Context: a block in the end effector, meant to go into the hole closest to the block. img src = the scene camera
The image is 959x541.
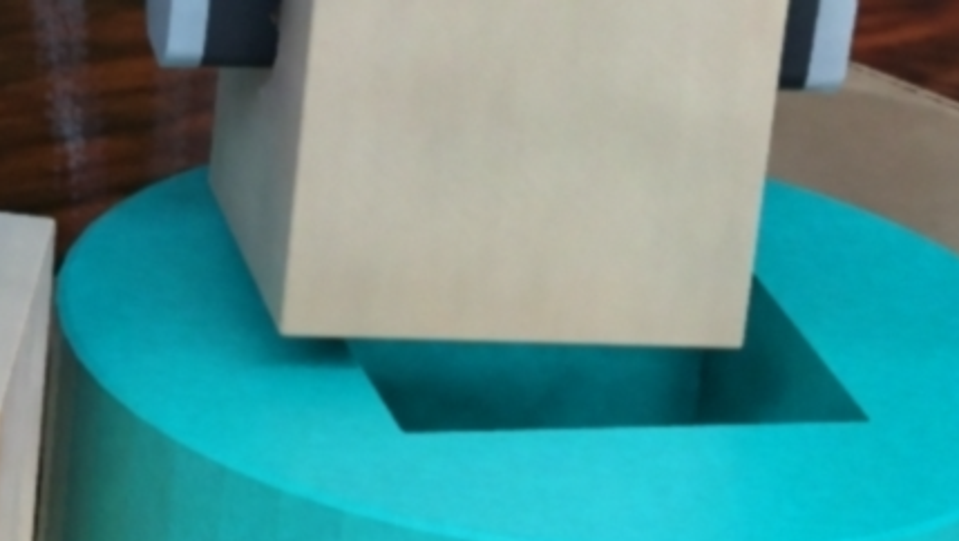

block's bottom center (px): (468, 265)
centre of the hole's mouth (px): (568, 328)
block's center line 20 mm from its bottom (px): (483, 120)
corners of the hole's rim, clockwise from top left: (279, 238), (721, 231), (871, 421), (402, 433)
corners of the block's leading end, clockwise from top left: (207, 183), (642, 197), (742, 350), (278, 338)
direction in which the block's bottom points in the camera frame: [-0.10, 0.92, 0.39]
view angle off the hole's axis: 67°
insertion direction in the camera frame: [-0.10, 0.89, 0.45]
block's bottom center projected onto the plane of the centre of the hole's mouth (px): (464, 293)
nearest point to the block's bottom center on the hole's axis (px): (572, 299)
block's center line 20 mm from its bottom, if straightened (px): (484, 123)
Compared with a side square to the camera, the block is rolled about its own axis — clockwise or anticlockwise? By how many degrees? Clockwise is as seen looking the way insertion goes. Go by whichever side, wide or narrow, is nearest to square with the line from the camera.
13° anticlockwise
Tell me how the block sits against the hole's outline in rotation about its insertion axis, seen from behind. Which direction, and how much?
Clockwise, 5 degrees
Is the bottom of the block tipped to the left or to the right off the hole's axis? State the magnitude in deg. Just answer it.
0°
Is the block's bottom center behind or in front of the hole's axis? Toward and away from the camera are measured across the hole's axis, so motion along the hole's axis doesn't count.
behind
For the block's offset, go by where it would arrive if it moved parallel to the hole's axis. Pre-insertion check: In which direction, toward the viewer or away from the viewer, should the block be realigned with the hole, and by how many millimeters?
Toward the viewer, 7 mm
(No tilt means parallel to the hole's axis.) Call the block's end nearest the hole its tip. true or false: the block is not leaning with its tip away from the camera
true
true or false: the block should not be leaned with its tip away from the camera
false
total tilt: 4°
